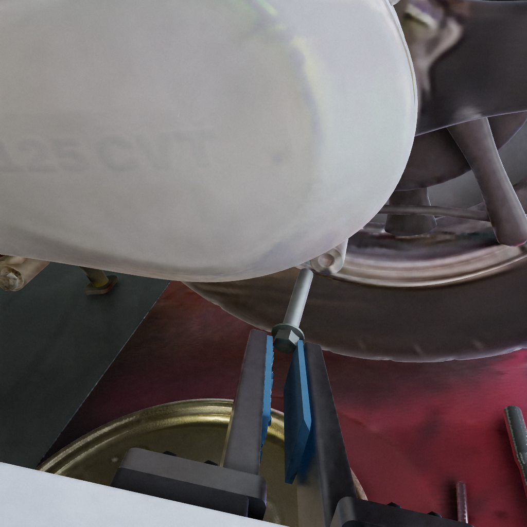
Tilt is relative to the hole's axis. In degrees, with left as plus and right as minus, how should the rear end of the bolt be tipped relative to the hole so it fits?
-2°
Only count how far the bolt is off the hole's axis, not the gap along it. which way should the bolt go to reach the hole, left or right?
right
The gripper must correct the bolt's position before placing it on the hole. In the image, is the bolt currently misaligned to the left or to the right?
To the left
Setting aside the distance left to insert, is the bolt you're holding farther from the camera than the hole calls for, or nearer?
Nearer
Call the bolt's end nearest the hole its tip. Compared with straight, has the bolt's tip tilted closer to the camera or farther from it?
Closer to the camera.
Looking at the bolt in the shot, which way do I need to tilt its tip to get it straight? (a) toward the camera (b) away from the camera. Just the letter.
b
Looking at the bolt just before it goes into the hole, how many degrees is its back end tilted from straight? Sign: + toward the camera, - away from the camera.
-11°
